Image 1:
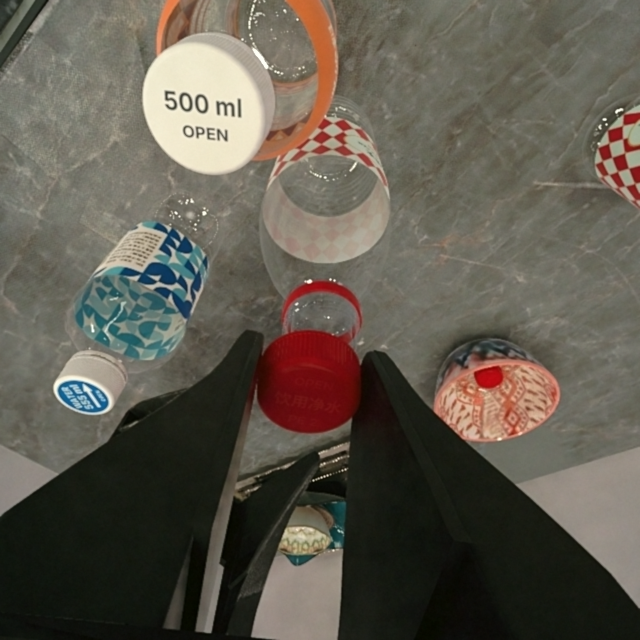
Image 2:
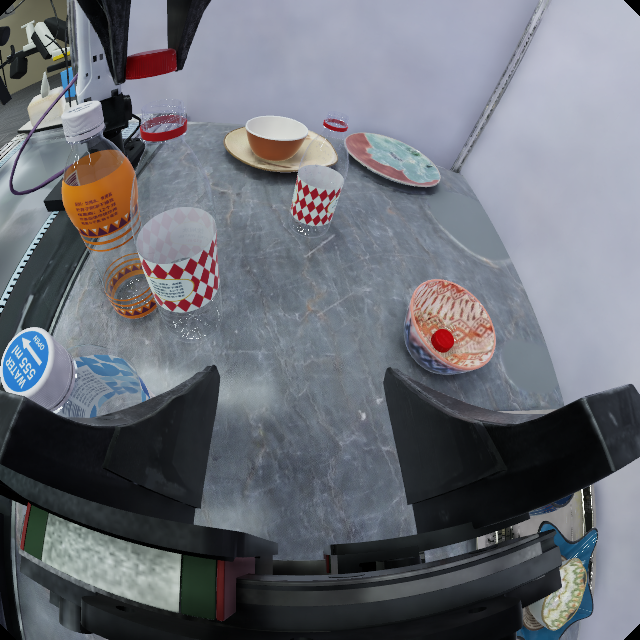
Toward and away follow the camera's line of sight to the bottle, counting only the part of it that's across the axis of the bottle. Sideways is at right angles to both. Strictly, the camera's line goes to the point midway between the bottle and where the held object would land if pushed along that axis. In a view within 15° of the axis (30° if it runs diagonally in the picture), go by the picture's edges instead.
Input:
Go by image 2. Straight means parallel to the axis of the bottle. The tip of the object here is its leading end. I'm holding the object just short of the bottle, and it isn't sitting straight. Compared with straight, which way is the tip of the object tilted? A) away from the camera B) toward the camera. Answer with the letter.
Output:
B
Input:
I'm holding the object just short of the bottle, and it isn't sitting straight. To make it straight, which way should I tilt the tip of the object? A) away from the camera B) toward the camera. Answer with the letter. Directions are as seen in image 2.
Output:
A
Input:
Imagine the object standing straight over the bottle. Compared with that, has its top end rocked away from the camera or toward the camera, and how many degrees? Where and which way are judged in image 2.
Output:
Away from the camera, 4 degrees.
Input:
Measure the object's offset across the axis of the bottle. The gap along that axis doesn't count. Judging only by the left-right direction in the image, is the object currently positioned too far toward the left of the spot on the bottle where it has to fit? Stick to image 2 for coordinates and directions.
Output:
Yes
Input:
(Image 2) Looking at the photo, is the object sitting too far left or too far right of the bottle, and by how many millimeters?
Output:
Too far left, 6 mm
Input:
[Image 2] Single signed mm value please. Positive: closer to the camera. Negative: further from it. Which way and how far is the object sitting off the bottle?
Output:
-6
